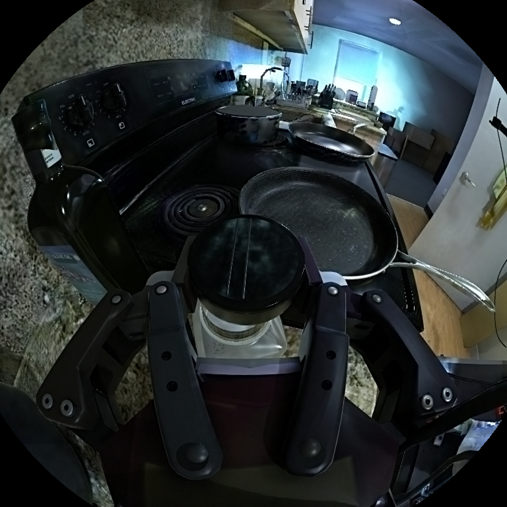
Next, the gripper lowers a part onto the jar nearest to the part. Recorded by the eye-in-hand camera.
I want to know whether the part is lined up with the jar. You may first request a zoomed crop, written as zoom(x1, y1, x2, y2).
zoom(180, 210, 380, 410)
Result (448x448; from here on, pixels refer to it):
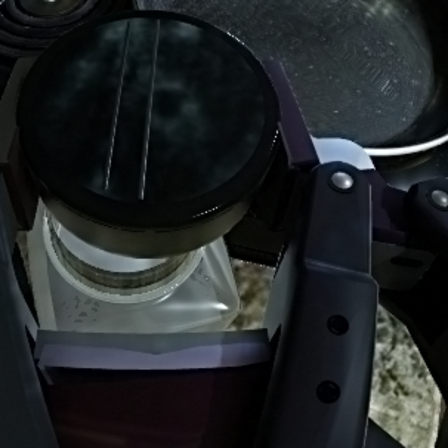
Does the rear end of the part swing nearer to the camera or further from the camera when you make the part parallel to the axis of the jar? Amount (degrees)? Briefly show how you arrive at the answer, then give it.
Leading end at (147, 147)
10 mm back along its center line: (148, 123)
If it were straight, that would be at (148, 122)
The difference has a component of 1.3 px nearer to the camera
At about 3.7 px/mm, that's 1.3 / 3.7 = 0.4 mm
Its rear end leans asin(0.4 / 10) = 2° that way, so its leading end points further from the camera
So: further, 2 degrees
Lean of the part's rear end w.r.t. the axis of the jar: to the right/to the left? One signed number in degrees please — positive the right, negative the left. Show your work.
Leading end at (147, 147)
10 mm back along its center line: (148, 123)
If it were straight, that would be at (148, 122)
The difference has a component of 0.3 px to the left
At about 4.61 px/mm, that's 0.3 / 4.61 = 0.1 mm
Its rear end leans asin(0.1 / 10) = 1° that way, so its leading end points to the right
So: -1
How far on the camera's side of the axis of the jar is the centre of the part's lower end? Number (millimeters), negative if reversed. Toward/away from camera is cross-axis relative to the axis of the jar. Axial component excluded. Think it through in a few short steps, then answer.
Leading end at (147, 147), jar at (124, 201)
Gap along the axis ≈ 36.4 mm
Pushed straight on, it lands at (144, 214)
Its miss has a component of 13.0 px nearer to the camera
Scale that way ≈ 2.94 px/mm
Offset = 13.0 / 2.94 = 4.4 mm
So: 4.4
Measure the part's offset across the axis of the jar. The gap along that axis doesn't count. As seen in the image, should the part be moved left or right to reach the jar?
Left
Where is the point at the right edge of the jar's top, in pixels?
(204, 200)
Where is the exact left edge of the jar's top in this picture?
(44, 199)
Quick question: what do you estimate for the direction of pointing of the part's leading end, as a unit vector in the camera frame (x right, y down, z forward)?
[-0.05, 0.61, 0.79]
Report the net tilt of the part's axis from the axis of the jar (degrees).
2 degrees
